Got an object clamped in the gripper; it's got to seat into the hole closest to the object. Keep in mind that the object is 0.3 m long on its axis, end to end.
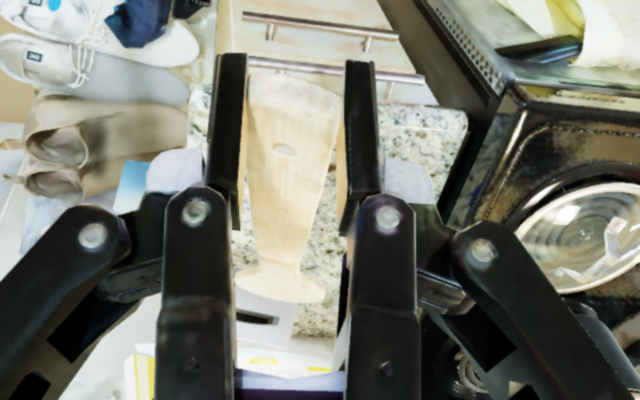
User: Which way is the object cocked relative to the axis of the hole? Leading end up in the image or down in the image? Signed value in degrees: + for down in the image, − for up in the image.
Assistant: 3
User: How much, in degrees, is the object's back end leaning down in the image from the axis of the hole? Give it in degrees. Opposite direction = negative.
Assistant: -3
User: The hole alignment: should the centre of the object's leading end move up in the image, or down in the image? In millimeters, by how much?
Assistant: 0 mm
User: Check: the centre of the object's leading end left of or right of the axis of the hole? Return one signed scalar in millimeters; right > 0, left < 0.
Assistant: -1
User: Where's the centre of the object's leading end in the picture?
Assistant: [278, 297]
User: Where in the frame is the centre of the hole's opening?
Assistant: [243, 316]
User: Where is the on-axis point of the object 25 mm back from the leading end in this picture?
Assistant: [279, 291]
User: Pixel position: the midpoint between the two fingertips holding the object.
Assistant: [293, 84]
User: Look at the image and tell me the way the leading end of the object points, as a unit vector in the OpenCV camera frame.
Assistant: [-0.09, 0.31, 0.95]
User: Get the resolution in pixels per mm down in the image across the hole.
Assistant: 1.0
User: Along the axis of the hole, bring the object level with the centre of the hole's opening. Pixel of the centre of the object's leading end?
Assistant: [242, 316]
